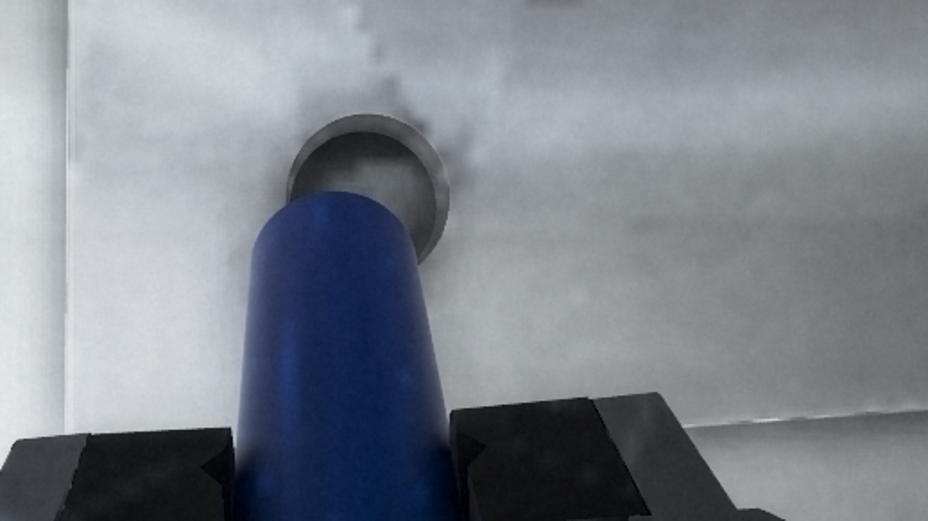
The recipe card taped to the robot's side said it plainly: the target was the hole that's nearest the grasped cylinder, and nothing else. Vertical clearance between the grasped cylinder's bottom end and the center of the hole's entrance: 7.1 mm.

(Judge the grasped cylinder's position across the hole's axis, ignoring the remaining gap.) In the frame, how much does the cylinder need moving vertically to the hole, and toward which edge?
7.2 mm, toward the top edge
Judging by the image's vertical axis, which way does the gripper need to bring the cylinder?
Up
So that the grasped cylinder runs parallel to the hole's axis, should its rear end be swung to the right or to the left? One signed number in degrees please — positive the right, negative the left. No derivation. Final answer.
-1
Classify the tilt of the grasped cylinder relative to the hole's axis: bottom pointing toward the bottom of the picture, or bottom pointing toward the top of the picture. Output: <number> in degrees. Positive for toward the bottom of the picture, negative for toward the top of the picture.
-30
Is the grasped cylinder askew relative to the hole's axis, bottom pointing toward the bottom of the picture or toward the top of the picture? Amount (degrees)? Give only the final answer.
up, 30°
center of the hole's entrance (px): (367,196)
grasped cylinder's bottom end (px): (333,266)
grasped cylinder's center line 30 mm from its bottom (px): (345,472)
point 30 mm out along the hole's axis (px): (383,166)
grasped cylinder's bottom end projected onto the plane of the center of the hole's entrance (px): (332,268)
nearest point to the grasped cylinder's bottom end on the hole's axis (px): (370,190)
